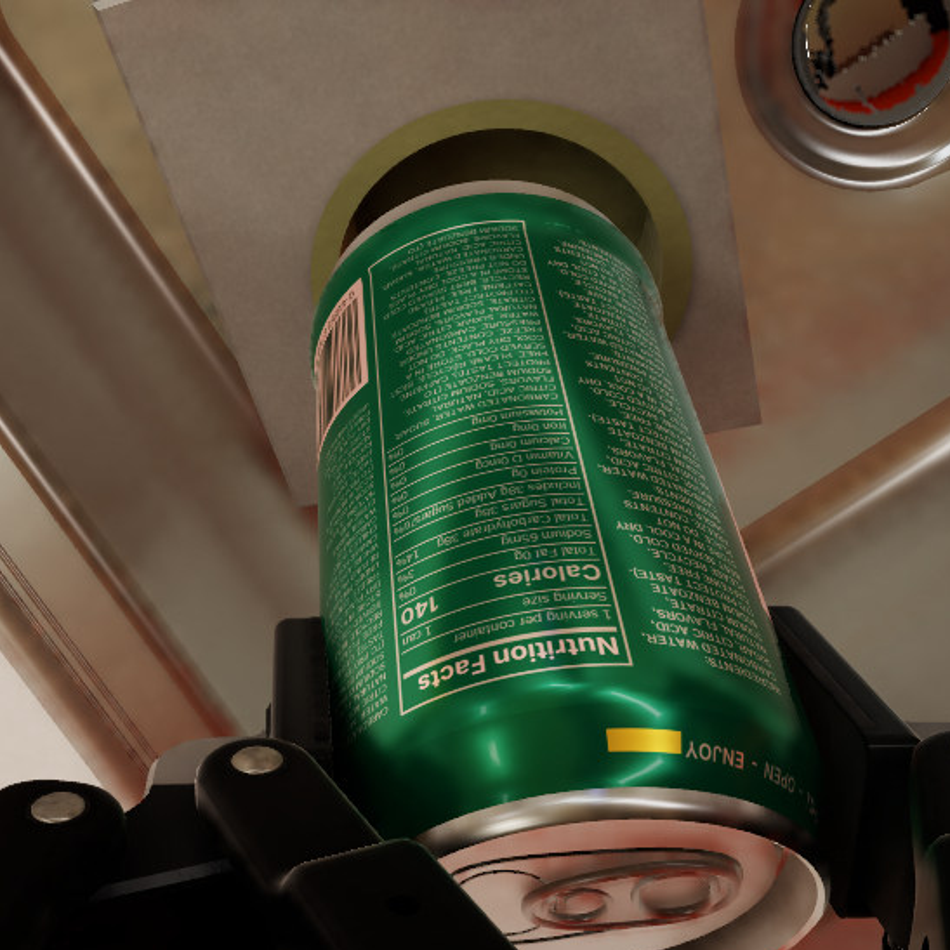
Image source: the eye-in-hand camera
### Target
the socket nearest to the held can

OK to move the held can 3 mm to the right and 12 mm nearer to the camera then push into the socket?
Not yet. That move goes the wrong way. Swing the held can's back end 8 degrees to the left and 10 degrees nearer to the camera, pivoting on its leading end. Move the held can 3 mm to the right and 12 mm further from the camera. Then push it straight in.
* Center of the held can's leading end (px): [478, 314]
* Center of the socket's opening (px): [496, 283]
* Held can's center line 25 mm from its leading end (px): [497, 423]
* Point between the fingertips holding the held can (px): [525, 663]
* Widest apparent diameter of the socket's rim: 325 px
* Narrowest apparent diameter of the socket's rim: 286 px
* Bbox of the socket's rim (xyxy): [337, 128, 661, 416]
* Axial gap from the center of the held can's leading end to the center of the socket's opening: 33 mm
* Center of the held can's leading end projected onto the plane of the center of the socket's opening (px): [481, 222]
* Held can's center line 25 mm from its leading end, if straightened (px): [474, 399]
